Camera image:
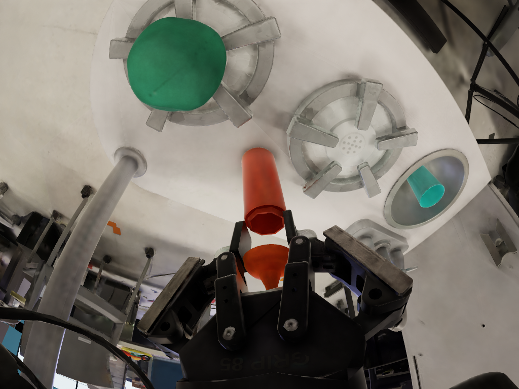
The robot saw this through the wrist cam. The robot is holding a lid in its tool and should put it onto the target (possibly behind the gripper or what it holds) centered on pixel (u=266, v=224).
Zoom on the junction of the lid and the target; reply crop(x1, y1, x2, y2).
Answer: crop(200, 200, 320, 320)
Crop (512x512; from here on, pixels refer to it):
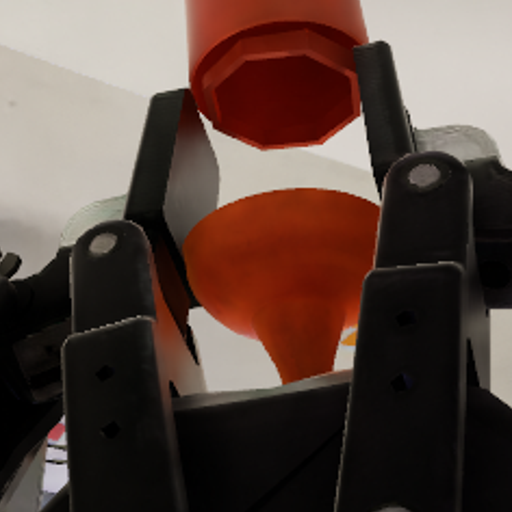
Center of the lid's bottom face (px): (291, 250)
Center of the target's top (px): (283, 102)
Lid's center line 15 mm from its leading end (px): (297, 331)
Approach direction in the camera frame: [-0.01, -0.68, 0.73]
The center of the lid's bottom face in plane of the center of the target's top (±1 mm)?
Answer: No
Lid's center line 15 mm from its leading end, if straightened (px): (294, 333)
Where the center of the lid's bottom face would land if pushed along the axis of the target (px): (284, 105)
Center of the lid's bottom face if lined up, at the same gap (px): (290, 248)
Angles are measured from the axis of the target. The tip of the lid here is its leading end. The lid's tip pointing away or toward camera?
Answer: away
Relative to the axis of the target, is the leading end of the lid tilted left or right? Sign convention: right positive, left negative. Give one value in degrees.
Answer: -1
